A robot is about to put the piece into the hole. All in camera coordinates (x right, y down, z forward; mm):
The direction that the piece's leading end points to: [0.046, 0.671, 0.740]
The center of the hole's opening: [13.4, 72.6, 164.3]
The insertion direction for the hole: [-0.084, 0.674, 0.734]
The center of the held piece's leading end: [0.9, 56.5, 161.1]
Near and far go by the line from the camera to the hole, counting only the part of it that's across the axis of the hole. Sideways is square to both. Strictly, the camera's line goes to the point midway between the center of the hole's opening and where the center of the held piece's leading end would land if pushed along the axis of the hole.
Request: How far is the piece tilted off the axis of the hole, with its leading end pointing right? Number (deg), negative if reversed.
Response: 7

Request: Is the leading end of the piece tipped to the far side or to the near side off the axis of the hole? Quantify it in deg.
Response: 3° to the far side

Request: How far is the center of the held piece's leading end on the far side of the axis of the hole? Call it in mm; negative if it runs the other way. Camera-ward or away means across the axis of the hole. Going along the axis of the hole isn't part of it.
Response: 4.8

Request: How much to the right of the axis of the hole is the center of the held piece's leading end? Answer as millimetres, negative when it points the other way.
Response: -15.9
